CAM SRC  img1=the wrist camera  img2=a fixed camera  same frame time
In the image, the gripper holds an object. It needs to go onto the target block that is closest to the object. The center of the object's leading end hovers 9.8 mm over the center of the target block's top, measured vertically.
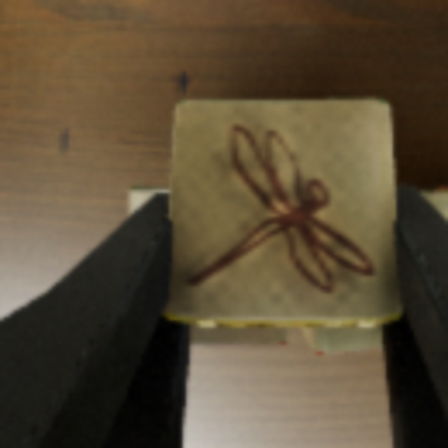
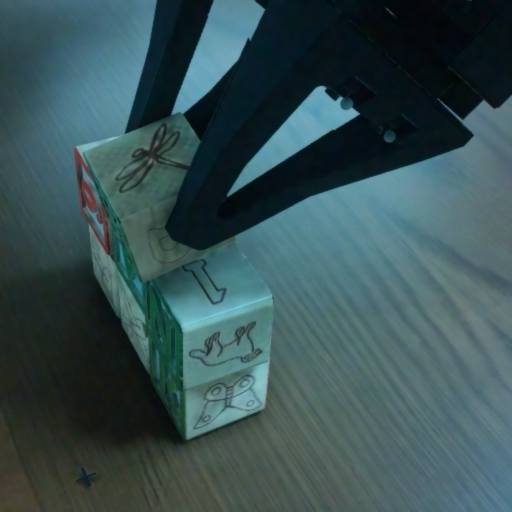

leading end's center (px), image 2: (170,230)
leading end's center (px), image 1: (287,241)
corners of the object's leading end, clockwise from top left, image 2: (107,218), (196,179), (236,243), (142,286)
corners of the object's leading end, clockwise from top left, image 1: (205,158), (370,157), (377,325), (198,325)
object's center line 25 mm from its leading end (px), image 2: (153,173)
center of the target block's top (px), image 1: (207,268)
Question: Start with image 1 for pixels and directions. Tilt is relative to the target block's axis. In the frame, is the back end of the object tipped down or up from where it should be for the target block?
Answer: up
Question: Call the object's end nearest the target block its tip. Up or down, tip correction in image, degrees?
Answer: Up 13°
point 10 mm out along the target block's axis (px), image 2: (208,254)
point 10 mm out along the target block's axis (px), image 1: (204,274)
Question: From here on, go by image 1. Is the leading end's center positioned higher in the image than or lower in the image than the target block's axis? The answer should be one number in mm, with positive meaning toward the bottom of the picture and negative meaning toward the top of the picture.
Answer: -6.0
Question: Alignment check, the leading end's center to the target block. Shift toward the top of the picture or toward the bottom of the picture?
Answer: down
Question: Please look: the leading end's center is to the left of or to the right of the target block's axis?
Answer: right
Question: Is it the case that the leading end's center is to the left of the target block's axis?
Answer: no
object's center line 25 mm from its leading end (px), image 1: (282,213)
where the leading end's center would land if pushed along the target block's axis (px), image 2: (171,254)
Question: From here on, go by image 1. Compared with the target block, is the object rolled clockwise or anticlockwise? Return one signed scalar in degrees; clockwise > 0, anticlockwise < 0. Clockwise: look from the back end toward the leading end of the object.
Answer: 1
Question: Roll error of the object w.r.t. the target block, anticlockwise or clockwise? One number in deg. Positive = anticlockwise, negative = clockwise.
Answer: -1
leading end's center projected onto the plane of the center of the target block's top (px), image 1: (284,238)
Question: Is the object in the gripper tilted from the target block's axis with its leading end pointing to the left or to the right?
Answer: right
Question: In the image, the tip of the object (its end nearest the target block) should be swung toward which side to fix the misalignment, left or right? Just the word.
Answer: left
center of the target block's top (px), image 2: (207,279)
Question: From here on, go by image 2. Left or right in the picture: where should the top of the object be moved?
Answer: Right
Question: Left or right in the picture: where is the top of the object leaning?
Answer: Left
